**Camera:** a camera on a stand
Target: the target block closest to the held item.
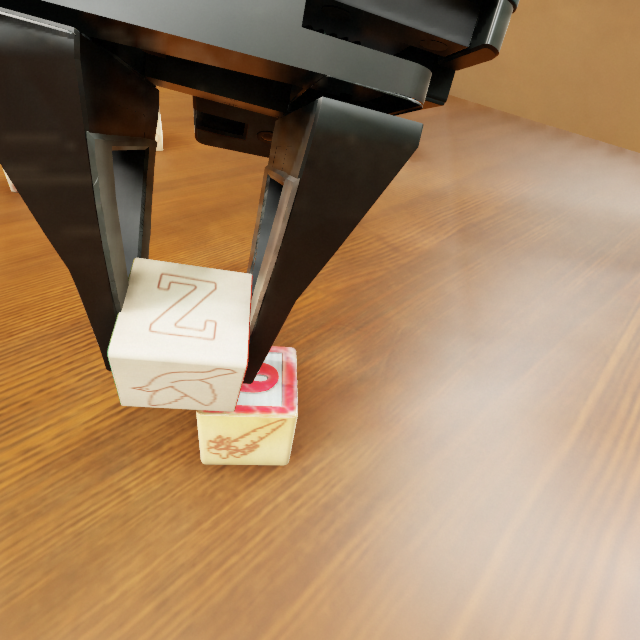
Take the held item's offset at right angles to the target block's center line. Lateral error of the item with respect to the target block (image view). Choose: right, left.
Left
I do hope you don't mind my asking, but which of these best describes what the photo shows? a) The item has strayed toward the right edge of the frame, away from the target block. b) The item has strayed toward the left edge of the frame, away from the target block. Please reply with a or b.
b
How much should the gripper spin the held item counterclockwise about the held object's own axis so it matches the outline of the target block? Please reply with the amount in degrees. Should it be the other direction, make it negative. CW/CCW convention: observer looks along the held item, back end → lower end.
-2
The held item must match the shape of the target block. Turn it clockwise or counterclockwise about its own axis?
Clockwise
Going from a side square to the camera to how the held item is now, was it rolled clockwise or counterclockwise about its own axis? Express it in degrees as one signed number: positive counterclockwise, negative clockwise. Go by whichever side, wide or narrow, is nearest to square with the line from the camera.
-6
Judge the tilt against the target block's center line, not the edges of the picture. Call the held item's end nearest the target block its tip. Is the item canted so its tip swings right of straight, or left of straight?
Left
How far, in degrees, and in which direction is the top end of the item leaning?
5° to the right
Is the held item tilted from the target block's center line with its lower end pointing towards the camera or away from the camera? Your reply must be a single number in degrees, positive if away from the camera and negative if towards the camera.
13
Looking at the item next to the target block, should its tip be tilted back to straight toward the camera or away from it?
Its tip should be tilted back toward the camera.
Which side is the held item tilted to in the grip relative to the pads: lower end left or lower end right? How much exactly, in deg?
Right, 1°
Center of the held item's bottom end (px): [186, 364]
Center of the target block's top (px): [250, 376]
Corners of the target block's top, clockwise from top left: [208, 341], [296, 346], [298, 417], [194, 414]
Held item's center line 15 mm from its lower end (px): [187, 338]
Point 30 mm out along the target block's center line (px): [254, 305]
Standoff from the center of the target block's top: 5 mm
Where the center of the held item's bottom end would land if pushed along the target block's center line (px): [187, 375]
